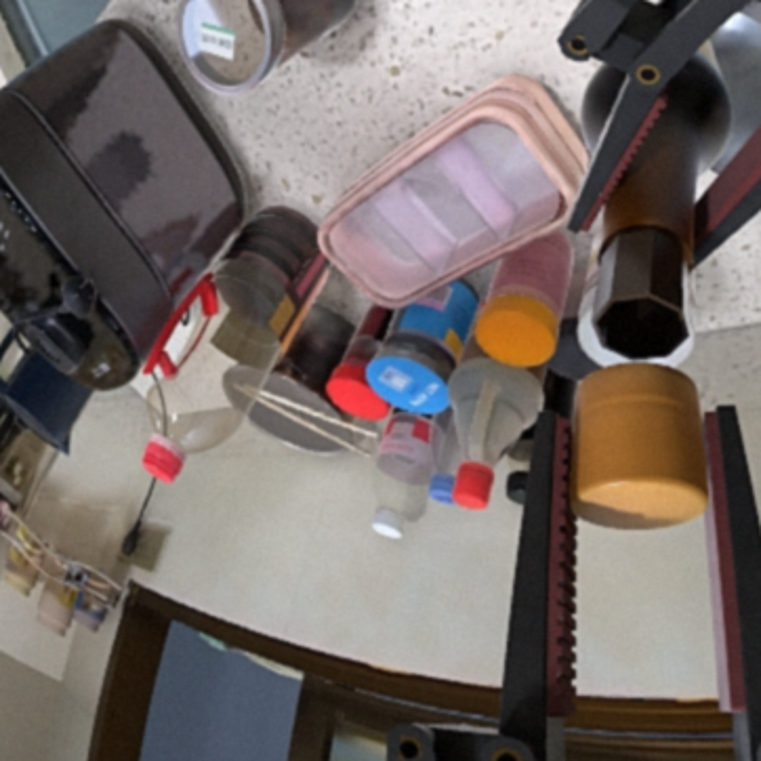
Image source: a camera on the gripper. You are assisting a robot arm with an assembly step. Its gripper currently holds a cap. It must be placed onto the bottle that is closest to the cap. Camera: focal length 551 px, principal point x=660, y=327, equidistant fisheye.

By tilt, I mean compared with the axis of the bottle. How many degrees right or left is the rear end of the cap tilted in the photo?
5° right.

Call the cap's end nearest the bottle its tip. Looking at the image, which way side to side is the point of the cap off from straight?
Left

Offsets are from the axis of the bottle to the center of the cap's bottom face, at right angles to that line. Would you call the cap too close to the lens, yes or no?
No

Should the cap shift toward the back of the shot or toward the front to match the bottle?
Toward the front

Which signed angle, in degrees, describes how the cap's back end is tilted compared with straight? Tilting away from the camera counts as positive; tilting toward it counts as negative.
+4°

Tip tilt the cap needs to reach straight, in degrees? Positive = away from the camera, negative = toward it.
+4°
